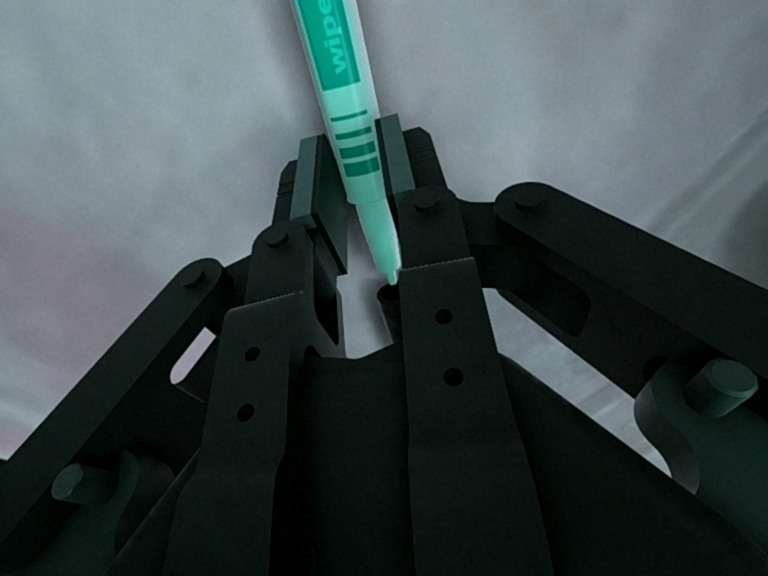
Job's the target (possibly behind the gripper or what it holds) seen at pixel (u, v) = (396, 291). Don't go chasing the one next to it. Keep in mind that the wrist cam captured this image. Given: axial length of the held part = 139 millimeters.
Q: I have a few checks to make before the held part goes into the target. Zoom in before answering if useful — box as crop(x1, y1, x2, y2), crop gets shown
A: crop(330, 200, 470, 340)
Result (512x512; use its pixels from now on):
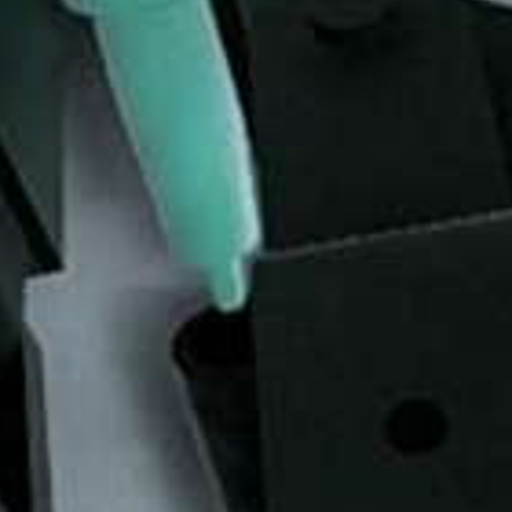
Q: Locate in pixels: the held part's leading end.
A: [231, 306]
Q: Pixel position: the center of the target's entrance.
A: [241, 334]
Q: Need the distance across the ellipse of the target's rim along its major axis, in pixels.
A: 111 px
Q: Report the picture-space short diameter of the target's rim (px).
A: 61 px
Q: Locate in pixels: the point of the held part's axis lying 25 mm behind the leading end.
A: [179, 95]
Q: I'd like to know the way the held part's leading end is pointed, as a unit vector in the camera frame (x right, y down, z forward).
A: [0.21, 0.81, 0.55]
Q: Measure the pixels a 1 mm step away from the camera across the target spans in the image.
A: 5.0
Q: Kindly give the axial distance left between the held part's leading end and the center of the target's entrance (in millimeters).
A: 5.1 mm
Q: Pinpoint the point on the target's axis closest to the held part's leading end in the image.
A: [231, 295]
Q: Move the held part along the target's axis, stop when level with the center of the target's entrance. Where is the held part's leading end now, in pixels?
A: [241, 345]
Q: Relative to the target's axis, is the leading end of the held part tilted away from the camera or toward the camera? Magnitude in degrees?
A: away, 1.0°
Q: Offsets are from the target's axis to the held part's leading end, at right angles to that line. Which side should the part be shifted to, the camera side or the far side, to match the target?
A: The far side, 2.1 mm.
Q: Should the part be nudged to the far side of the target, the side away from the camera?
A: Yes
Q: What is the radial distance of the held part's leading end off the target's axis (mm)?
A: 2.1 mm
